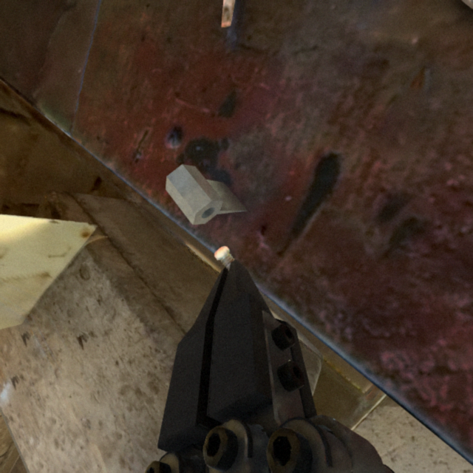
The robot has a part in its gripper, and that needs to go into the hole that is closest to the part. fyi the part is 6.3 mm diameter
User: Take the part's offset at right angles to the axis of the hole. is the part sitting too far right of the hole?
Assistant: no
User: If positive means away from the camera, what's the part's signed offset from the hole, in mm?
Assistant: -8.3 mm
